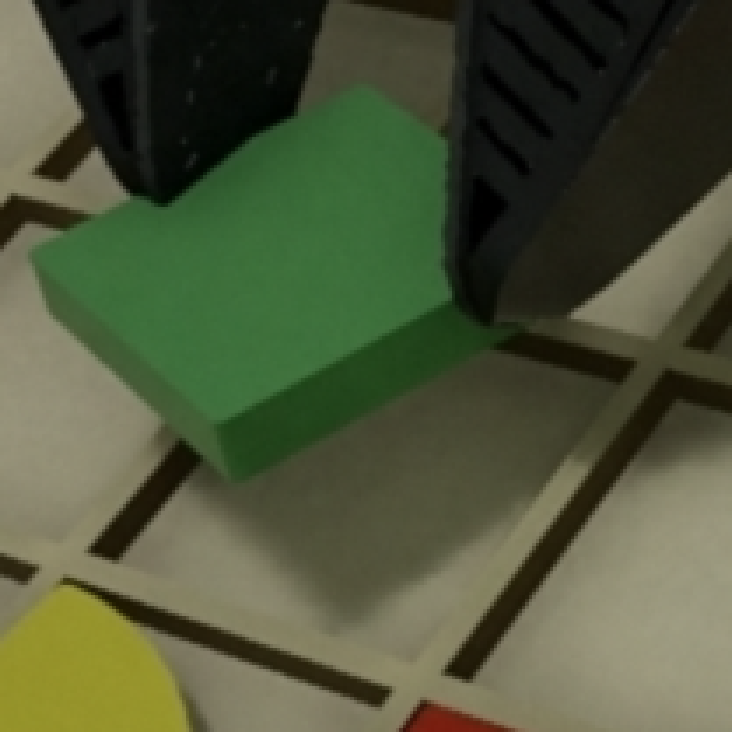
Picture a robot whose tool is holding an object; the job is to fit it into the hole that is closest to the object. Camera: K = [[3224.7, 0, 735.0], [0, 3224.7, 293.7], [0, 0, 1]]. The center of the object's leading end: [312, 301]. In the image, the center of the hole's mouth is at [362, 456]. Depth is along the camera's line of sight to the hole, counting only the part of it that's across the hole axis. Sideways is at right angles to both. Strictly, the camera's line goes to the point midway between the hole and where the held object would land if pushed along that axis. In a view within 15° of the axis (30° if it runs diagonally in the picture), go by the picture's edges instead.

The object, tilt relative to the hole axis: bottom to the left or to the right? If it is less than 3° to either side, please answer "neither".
Left

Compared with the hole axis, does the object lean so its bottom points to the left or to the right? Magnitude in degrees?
7° left

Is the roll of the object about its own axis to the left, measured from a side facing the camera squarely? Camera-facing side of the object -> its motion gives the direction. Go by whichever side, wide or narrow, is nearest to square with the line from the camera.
No

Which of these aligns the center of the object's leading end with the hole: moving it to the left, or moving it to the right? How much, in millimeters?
1.1 mm left

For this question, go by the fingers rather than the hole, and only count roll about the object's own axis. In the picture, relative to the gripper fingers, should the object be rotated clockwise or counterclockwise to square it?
It should be rotated counterclockwise.

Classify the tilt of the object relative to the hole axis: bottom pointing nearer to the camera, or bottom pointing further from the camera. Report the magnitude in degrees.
5° nearer

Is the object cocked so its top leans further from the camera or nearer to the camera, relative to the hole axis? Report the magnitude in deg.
5° further

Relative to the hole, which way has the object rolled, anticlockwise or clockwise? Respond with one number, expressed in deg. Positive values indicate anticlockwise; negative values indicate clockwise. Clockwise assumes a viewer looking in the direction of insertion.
-21

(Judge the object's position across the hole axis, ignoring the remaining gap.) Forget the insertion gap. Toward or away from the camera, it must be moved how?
Toward the camera
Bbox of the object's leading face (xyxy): [44, 140, 589, 486]
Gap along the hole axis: 12.8 mm
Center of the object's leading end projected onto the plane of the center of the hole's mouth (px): [370, 433]
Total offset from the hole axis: 2.1 mm
